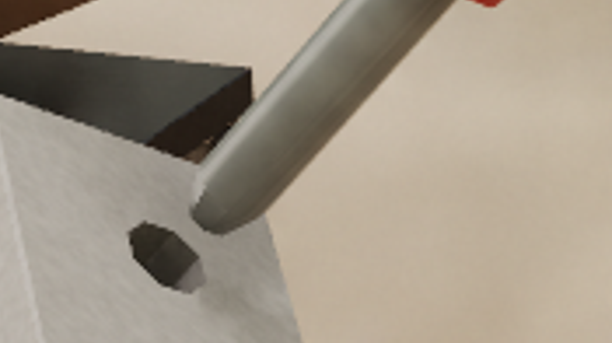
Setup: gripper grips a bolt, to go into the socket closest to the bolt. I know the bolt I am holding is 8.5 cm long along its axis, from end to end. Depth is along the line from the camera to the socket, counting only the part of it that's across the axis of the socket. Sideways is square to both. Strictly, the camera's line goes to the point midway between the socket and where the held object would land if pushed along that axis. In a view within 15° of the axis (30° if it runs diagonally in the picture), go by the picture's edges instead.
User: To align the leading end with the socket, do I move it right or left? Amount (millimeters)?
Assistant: Left, 0.6 mm

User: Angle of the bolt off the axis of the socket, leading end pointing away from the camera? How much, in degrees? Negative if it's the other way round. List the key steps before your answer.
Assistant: If it were straight, the bolt would be seen about 59° from end-on
It's seen about 56° from end-on
Its tail end leans 59 - 56 = 3° towards the camera, so its leading end points away from the camera
Final answer: +3

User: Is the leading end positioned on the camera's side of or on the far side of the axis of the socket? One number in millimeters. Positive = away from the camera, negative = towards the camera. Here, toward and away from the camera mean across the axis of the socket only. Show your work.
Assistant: Leading end at (207, 218), socket at (167, 257)
Gap along the axis ≈ 5.4 mm
Pushed straight in, it lands at (178, 252)
Its miss has a component of 11.4 px away from the camera
Scale that way ≈ 5.1 px/mm
Offset = 11.4 / 5.1 = 2.2 mm
Final answer: +2.2
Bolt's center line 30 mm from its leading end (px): (379, 23)
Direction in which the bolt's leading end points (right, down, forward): [-0.49, 0.58, 0.65]
